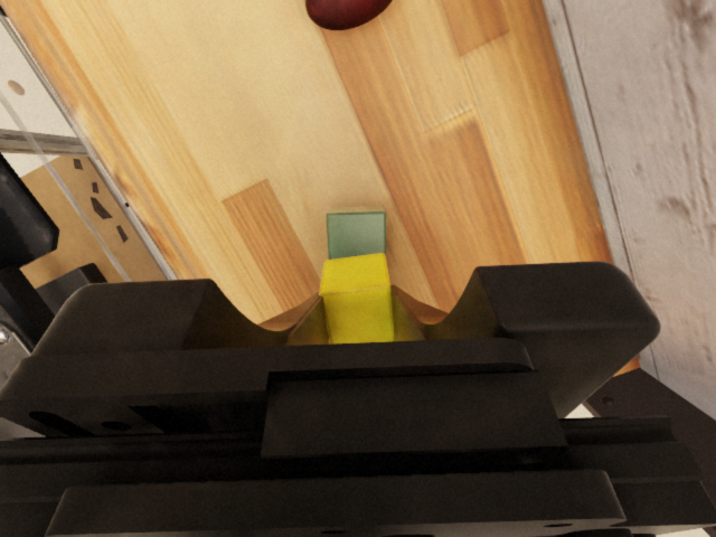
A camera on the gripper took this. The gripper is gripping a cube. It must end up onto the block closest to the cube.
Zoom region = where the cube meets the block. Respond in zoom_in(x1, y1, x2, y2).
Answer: zoom_in(250, 200, 440, 390)
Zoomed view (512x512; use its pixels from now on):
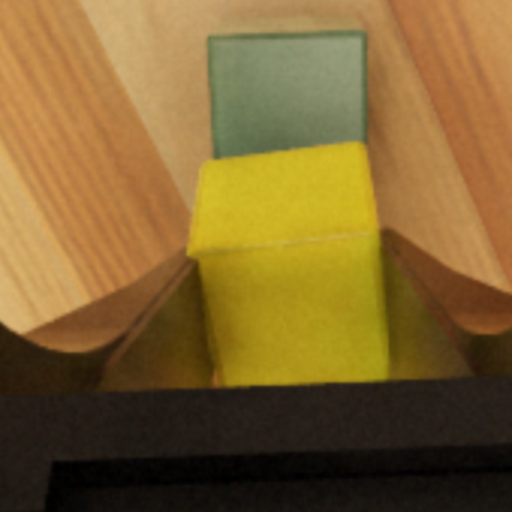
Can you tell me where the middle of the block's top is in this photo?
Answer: [291, 190]
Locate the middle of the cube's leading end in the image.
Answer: [294, 221]
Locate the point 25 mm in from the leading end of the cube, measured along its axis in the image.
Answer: [295, 305]
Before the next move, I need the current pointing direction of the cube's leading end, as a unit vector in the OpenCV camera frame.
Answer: [-0.01, -0.49, 0.87]
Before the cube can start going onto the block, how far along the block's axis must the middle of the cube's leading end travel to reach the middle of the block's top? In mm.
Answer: 15 mm
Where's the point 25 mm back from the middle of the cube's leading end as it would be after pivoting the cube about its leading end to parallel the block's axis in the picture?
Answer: [296, 272]
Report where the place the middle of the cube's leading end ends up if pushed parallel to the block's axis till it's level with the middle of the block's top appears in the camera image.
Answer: [293, 198]
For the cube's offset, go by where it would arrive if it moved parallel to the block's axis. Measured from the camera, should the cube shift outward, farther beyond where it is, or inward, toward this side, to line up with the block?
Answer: Inward
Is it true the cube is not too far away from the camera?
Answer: No
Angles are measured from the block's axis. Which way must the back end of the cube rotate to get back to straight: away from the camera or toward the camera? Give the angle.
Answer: Toward the camera, 14°
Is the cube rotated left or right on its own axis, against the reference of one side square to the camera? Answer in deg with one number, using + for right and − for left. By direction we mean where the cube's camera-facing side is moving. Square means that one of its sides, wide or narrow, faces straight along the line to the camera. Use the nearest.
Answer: -7
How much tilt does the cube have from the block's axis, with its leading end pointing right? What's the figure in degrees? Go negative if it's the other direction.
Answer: 1
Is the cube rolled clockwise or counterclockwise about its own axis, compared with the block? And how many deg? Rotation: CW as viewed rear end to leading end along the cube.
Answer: counterclockwise, 6 deg
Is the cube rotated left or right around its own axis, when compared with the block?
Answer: left
